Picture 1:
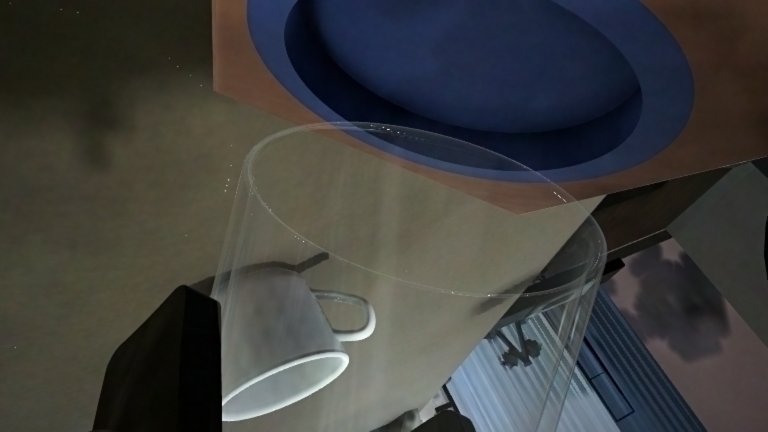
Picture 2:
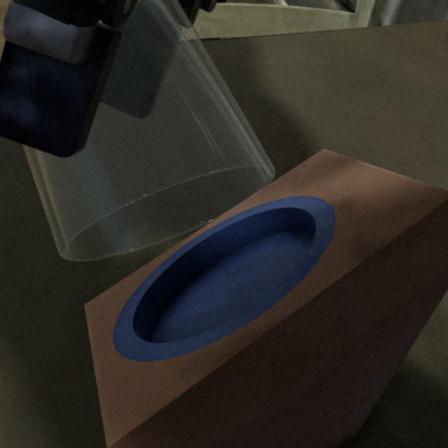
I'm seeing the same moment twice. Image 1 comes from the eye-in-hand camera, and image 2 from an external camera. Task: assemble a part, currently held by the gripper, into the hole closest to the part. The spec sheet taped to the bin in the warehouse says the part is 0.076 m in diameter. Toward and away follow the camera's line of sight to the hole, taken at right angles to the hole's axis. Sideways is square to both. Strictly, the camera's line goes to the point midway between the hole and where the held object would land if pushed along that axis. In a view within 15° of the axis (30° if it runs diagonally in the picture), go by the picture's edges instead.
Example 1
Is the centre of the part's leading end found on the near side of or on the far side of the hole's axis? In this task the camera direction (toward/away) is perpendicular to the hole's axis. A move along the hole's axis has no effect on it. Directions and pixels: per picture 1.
far side
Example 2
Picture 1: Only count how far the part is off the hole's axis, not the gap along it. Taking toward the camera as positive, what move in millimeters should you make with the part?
3 mm
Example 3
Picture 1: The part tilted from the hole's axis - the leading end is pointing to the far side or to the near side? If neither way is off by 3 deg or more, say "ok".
far side
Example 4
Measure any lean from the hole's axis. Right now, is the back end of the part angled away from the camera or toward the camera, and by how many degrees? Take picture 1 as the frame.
Toward the camera, 11 degrees
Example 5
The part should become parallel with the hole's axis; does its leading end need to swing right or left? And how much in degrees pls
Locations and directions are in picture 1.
1 deg right
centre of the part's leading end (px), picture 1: (414, 230)
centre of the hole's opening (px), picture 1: (450, 98)
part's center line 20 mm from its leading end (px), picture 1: (390, 319)
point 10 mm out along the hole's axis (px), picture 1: (438, 138)
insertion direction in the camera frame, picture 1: [0.28, -0.93, 0.23]
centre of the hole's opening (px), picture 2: (224, 267)
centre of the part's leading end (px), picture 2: (172, 207)
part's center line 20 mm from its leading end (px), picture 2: (147, 154)
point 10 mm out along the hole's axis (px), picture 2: (210, 247)
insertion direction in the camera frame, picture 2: [0.41, 0.79, 0.47]
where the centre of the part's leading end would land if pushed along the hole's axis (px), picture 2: (218, 274)
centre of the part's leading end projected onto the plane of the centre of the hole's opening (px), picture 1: (450, 106)
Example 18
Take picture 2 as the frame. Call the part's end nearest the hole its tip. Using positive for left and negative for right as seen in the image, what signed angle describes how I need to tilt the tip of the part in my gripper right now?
-10°
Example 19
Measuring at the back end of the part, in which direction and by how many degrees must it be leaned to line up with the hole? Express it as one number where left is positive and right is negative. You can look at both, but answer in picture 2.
+10°
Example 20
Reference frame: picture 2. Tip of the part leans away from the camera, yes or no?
No
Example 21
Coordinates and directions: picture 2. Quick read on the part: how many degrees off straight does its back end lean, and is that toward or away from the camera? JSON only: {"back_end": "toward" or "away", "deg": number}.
{"back_end": "away", "deg": 3}
